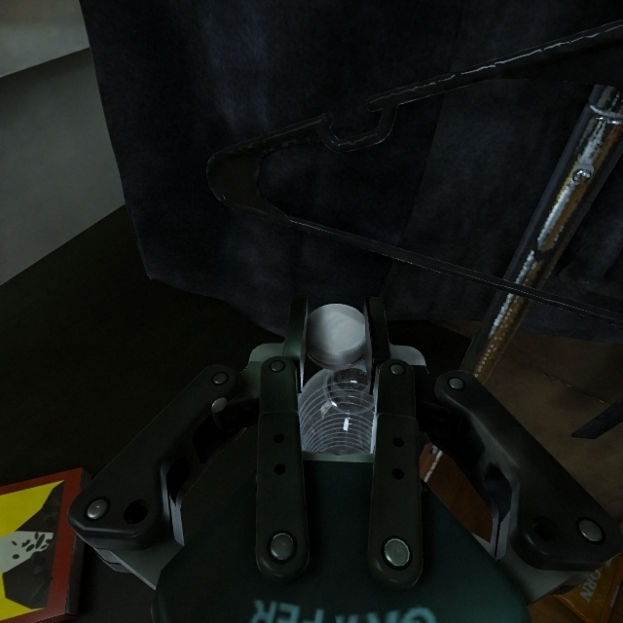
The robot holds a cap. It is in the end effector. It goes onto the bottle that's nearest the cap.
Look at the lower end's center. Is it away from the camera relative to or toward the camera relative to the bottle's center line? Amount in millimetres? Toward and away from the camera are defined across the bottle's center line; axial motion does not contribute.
away, 0.1 mm
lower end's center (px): (336, 343)
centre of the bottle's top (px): (352, 375)
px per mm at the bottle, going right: 2.0
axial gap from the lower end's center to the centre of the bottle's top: 26.0 mm
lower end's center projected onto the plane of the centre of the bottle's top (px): (335, 373)
